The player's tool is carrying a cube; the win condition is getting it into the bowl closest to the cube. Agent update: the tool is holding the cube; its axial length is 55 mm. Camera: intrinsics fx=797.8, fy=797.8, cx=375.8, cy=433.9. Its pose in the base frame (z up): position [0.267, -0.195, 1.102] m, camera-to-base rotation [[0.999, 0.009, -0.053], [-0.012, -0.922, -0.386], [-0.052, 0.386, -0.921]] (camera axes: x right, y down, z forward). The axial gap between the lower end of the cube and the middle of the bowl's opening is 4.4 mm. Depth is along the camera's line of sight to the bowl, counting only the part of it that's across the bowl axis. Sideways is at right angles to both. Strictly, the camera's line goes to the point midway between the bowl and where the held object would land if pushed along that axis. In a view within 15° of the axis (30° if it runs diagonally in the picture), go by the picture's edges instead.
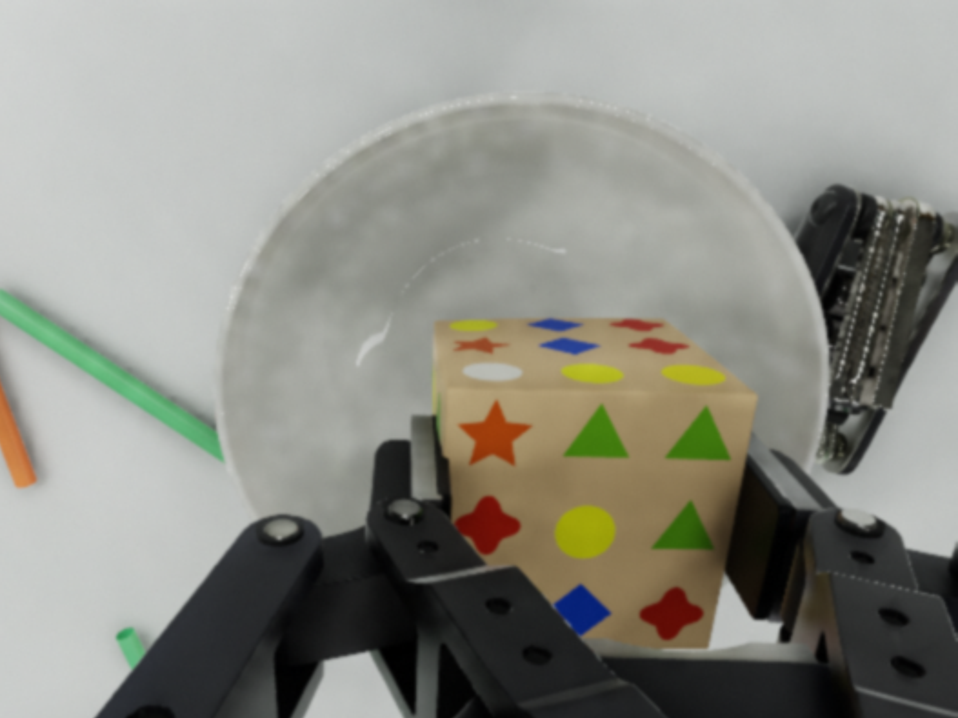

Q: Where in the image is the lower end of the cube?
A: [541, 423]
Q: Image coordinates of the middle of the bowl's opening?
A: [512, 418]
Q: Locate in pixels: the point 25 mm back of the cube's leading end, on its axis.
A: [557, 464]
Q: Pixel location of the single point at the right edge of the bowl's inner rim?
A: [814, 321]
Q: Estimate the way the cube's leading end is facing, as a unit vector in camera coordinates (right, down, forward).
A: [0.05, -0.37, 0.93]
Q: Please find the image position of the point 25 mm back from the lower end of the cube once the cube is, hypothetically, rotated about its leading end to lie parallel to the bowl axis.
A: [556, 466]
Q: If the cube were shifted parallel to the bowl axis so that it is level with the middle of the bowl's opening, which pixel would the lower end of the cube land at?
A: [538, 417]
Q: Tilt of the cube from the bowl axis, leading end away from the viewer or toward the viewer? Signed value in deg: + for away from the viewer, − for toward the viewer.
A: 1
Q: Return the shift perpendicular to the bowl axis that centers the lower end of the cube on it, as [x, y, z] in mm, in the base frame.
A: [-6.5, -0.4, 0.0]
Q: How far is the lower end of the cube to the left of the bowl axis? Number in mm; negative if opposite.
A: -6.2
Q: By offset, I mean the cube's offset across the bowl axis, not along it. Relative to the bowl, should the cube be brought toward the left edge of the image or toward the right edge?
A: It should be brought toward the left edge.
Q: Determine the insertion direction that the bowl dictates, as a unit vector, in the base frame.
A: [0.00, 0.00, -1.00]
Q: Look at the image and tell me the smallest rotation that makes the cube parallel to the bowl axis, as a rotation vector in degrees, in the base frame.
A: [1, 0, 0]
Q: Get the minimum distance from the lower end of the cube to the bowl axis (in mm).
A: 6.5
